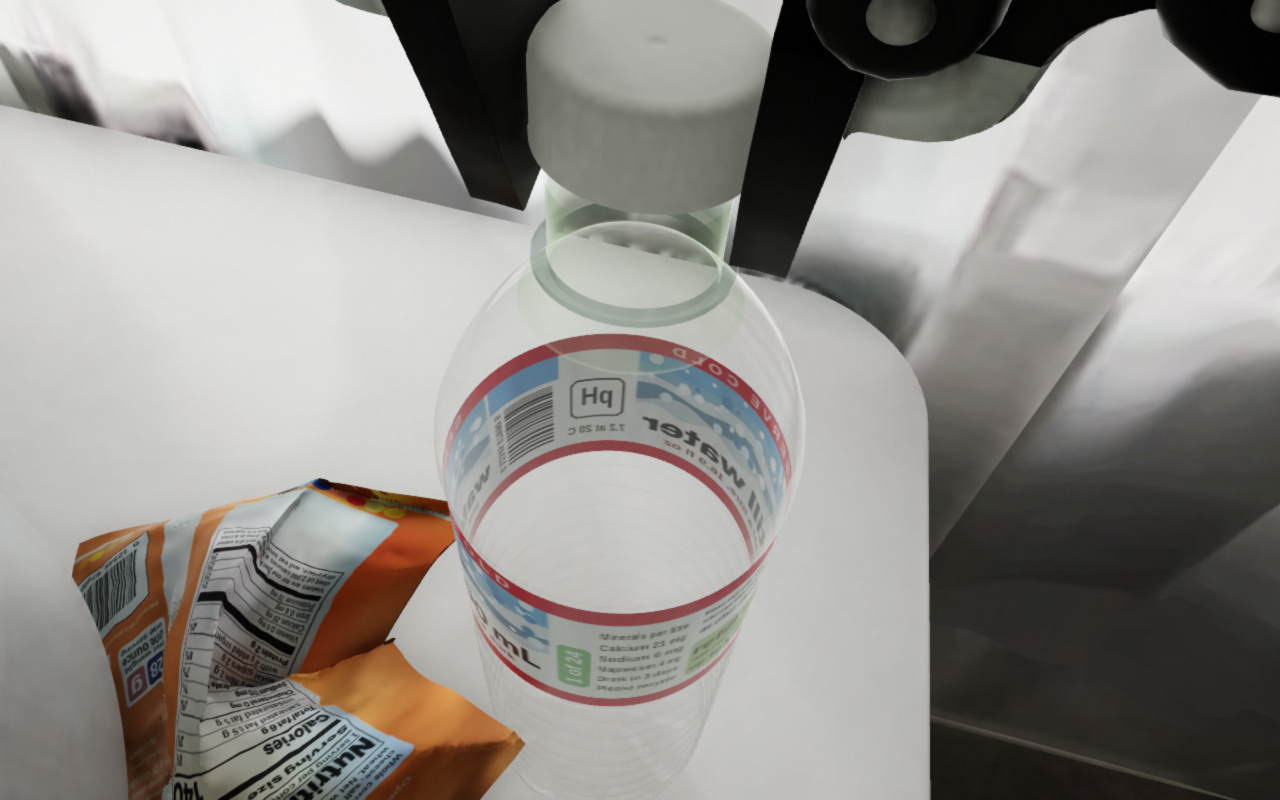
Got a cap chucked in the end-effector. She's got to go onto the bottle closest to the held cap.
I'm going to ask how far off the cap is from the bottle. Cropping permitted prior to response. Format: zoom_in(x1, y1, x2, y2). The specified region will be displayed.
zoom_in(390, 0, 850, 460)
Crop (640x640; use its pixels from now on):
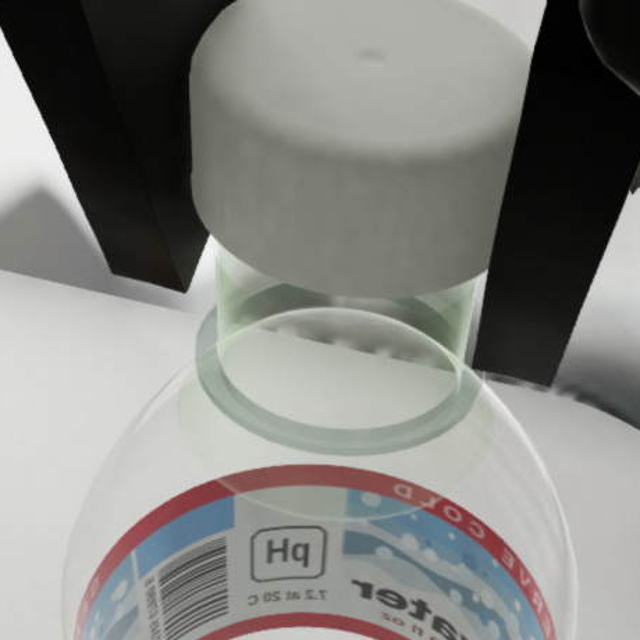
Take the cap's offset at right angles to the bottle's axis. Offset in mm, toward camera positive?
2 mm
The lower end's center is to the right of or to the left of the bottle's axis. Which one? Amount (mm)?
0 mm
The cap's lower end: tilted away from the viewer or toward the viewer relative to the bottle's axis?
Away
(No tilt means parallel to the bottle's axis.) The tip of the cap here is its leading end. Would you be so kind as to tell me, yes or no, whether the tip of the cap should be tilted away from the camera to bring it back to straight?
No
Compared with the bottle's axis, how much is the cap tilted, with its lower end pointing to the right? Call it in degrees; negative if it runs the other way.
0
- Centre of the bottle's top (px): [341, 347]
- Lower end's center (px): [359, 189]
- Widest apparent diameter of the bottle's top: 292 px
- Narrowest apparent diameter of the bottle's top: 177 px
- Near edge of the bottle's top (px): [332, 444]
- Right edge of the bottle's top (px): [486, 360]
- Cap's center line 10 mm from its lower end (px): [370, 72]
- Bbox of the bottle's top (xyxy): [194, 266, 486, 444]
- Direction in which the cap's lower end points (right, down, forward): [-0.08, 0.59, 0.80]
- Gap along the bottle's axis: 18 mm
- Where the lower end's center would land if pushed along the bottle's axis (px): [343, 363]
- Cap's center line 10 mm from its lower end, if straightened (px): [370, 66]
